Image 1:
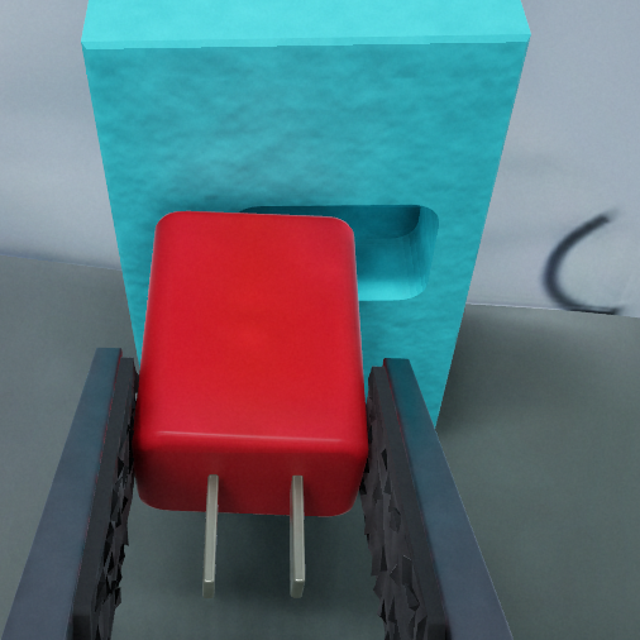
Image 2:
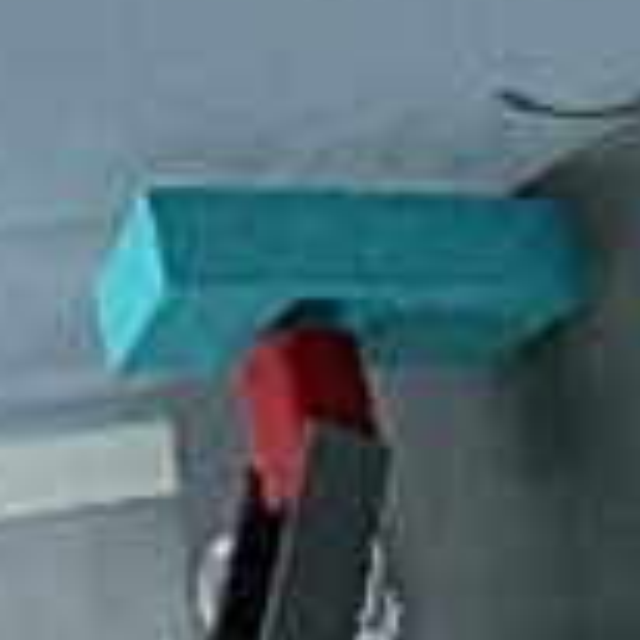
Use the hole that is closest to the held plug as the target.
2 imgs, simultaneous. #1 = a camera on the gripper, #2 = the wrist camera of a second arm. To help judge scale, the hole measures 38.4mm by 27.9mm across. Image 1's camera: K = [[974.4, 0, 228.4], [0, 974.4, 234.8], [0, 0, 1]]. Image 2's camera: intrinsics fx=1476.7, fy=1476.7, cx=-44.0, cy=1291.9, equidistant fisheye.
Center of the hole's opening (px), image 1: [332, 255]
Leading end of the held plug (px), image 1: [252, 254]
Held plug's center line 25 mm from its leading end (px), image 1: [250, 367]
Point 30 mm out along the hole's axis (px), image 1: [341, 389]
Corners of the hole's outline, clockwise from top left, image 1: [229, 206], [442, 204], [424, 300], [233, 301]
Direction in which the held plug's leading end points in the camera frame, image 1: [0.03, -0.76, 0.65]
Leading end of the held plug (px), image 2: [296, 346]
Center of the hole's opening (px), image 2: [322, 321]
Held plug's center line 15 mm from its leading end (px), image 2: [306, 394]
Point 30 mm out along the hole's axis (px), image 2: [342, 420]
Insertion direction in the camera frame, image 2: [-0.15, -0.95, -0.26]
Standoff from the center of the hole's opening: 1.9 mm
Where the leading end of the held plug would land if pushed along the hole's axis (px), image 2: [295, 340]
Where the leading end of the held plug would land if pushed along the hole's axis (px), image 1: [252, 246]

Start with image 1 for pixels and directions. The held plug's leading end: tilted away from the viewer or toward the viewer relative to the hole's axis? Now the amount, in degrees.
1° toward

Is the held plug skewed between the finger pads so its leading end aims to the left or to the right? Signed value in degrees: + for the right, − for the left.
1

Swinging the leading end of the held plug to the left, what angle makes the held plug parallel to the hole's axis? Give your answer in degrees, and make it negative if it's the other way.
1

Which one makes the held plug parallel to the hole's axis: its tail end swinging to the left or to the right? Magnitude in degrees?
1° right

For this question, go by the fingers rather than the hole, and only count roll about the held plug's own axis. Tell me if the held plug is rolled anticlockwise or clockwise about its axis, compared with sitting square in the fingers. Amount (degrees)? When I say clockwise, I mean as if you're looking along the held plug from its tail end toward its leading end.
1° anticlockwise

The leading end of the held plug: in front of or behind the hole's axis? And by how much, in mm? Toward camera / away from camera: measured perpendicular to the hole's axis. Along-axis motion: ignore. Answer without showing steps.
3.4 mm in front

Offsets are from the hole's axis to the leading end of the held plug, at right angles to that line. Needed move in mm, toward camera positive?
-3.4 mm

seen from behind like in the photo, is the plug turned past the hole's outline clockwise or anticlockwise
clockwise

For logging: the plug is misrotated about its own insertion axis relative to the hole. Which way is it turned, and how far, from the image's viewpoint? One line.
clockwise 3 degrees
